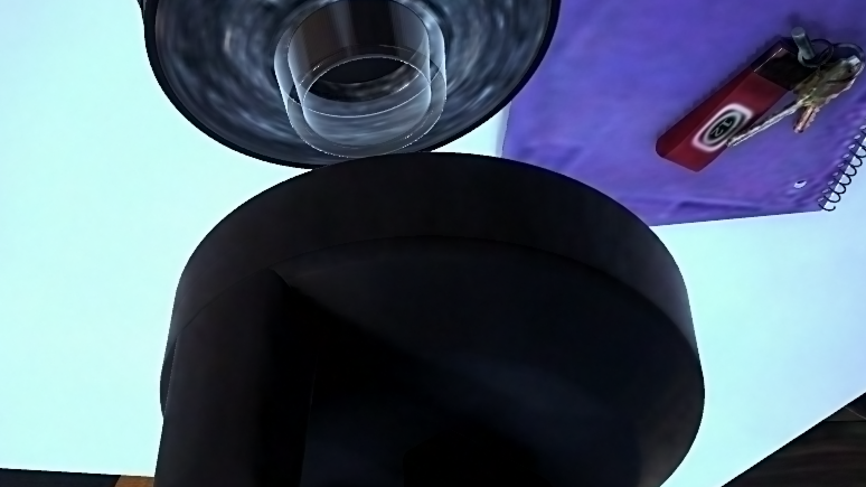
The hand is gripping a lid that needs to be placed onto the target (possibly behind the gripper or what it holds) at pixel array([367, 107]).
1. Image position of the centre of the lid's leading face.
(428, 340)
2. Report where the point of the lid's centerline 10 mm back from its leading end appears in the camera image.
(428, 395)
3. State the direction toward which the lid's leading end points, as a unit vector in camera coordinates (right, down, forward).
[0.04, -0.75, 0.66]
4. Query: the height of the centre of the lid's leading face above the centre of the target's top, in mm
49.2
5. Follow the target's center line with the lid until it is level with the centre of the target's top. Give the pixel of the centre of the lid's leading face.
(384, 99)
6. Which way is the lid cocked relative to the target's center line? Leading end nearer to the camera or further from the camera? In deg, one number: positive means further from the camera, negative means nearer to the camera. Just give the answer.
8.7
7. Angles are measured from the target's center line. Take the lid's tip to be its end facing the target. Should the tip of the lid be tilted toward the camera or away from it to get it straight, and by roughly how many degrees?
Toward the camera, 8.7°
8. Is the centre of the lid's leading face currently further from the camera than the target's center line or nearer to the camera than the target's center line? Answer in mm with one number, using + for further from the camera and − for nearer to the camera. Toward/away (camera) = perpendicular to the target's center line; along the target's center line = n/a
-1.3
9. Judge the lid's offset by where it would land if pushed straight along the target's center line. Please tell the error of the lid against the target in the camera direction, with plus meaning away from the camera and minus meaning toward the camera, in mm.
-1.3 mm
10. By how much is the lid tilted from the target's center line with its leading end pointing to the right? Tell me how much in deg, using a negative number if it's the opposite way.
8.1
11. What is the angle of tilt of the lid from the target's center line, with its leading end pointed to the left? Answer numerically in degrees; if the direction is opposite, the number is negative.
-8.1
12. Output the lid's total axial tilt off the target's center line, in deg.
11.9
